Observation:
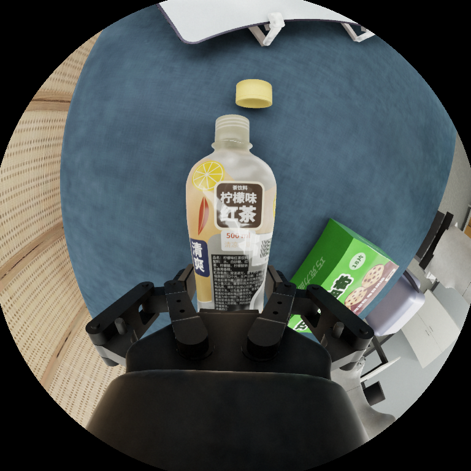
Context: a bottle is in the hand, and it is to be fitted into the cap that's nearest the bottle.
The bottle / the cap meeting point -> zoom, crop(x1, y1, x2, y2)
crop(140, 50, 340, 250)
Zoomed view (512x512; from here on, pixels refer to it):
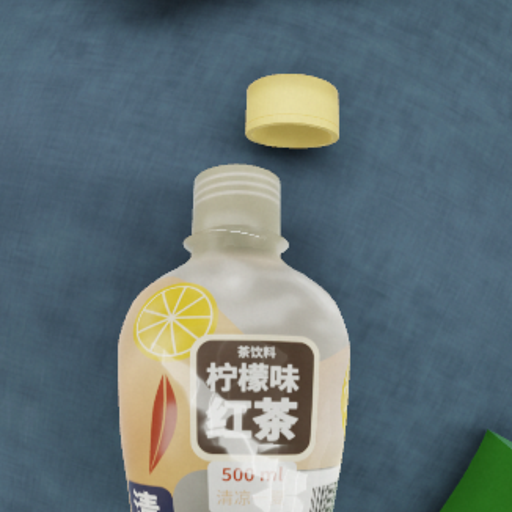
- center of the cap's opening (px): (292, 136)
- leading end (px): (237, 184)
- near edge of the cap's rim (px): (294, 124)
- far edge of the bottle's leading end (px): (239, 200)
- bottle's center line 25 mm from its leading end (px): (235, 258)
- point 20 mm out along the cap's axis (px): (291, 190)
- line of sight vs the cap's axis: 72°
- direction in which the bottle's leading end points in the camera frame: [0.01, -0.98, -0.20]
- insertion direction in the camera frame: [0.01, -0.89, -0.46]
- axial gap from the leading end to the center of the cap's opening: 20.8 mm
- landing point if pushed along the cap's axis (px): (238, 123)
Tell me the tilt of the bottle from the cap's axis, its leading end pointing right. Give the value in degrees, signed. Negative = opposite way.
-1
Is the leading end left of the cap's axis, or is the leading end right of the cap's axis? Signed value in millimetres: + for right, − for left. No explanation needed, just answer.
-17.1
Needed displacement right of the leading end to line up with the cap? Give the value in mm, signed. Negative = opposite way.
17.1
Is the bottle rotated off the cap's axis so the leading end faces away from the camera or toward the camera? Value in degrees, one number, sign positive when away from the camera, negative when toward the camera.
16
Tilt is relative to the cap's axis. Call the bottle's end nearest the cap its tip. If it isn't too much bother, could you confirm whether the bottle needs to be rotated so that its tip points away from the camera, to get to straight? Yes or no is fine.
No
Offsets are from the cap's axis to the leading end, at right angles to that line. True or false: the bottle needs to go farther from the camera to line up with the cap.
True
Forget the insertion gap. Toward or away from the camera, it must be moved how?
Away from the camera
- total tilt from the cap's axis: 16°
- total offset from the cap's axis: 21.9 mm
